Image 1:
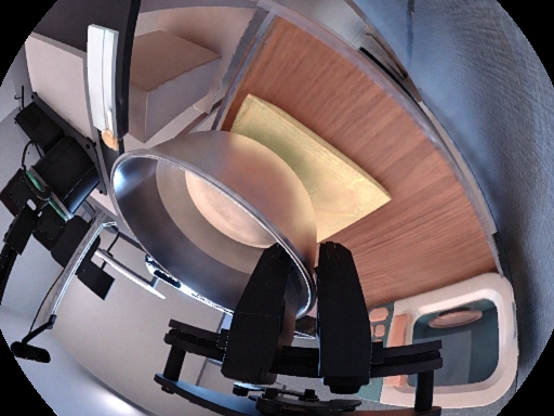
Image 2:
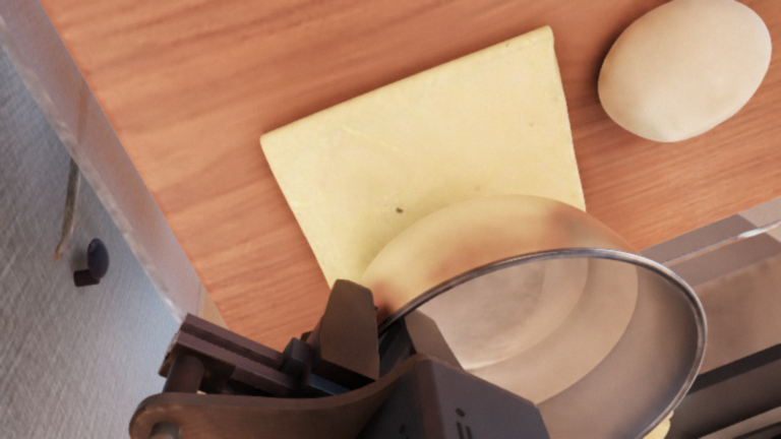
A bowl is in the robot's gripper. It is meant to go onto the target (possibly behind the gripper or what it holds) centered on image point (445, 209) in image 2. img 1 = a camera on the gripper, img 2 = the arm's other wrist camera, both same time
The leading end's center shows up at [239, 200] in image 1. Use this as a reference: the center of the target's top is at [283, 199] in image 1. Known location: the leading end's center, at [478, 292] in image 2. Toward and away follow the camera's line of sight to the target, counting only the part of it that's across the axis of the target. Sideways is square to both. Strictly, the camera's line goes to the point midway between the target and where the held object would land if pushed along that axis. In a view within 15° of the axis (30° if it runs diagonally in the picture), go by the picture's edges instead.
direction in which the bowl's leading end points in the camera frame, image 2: [-0.17, -0.59, 0.79]
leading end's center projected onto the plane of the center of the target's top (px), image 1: [250, 179]
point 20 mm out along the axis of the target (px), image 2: [461, 235]
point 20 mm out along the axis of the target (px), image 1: [274, 221]
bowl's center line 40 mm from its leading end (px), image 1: [203, 249]
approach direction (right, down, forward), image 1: [0.28, -0.74, 0.61]
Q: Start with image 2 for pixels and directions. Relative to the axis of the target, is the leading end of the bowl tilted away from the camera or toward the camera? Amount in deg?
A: toward, 6.1 deg
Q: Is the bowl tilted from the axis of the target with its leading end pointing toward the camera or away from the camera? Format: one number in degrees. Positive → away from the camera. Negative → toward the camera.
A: -6.1
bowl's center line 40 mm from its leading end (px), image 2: [513, 377]
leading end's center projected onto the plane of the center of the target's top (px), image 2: [462, 263]
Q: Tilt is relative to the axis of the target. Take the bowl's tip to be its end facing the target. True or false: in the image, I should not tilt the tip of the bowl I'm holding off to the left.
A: False
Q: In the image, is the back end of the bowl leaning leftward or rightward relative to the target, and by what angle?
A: Leftward, 5.7°
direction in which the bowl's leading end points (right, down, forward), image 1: [0.35, -0.64, 0.69]
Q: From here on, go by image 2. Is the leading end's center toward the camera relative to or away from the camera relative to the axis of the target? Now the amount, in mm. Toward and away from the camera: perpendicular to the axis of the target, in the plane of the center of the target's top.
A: away, 26 mm
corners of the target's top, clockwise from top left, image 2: [255, 142], [555, 27], [596, 261], [356, 356]
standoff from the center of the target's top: 20 mm
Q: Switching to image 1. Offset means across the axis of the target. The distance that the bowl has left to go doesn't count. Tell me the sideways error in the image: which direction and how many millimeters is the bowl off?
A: Left, 26 mm
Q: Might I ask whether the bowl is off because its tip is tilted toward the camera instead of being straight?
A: No
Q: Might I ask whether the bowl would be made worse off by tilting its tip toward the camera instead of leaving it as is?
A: No
